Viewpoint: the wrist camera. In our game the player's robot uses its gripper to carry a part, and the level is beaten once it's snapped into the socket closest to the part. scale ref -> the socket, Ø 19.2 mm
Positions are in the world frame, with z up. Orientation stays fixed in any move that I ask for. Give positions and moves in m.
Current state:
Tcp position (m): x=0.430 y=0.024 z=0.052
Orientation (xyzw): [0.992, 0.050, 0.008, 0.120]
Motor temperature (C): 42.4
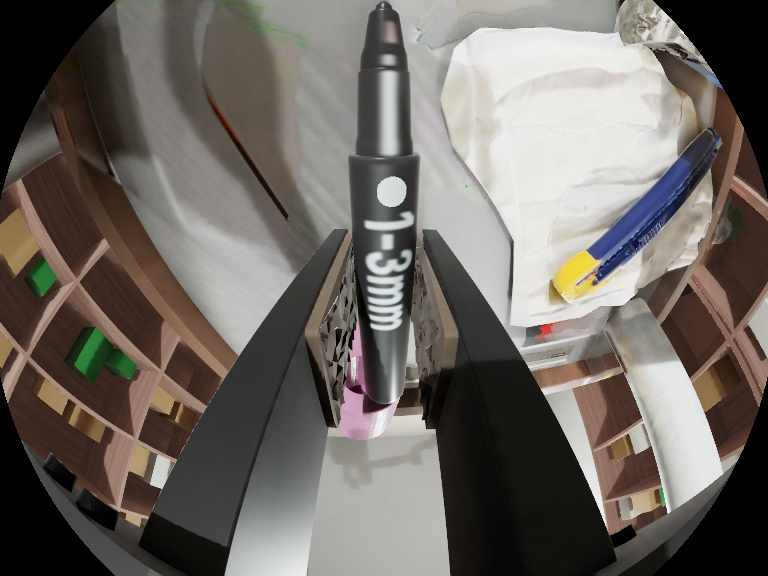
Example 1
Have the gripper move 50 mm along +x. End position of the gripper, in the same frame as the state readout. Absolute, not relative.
x=0.480 y=0.024 z=0.052
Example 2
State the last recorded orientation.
[0.992, 0.050, 0.008, 0.120]
